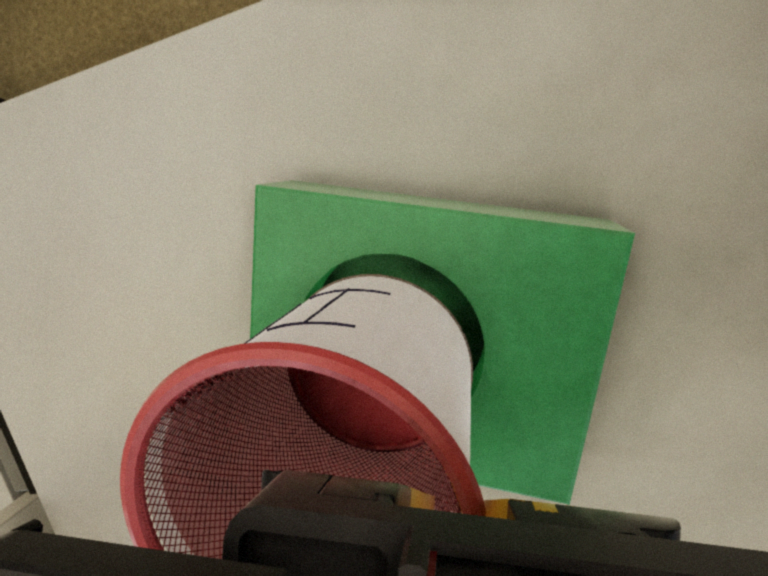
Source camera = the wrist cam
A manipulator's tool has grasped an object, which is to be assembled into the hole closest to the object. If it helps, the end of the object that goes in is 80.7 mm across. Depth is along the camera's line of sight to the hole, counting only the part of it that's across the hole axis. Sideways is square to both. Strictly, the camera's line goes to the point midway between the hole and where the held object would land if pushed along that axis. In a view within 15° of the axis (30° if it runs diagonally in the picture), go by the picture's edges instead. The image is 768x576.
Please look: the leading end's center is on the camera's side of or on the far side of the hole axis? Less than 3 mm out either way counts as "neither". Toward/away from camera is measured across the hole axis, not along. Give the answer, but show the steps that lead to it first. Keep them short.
Leading end at (376, 365), hole at (385, 349)
Gap along the axis ≈ 10.5 mm
Pushed straight in, it lands at (381, 356)
Its miss has a component of 8.6 px away from the camera
Scale that way ≈ 2.09 px/mm
Offset = 8.6 / 2.09 = 4.1 mm
=> far side
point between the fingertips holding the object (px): (452, 524)
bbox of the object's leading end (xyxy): [287, 273, 472, 449]
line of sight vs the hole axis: 24°
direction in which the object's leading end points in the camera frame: [0.20, -0.25, 0.95]
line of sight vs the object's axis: 26°
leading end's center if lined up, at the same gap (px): (381, 358)
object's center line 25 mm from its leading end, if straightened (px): (362, 392)
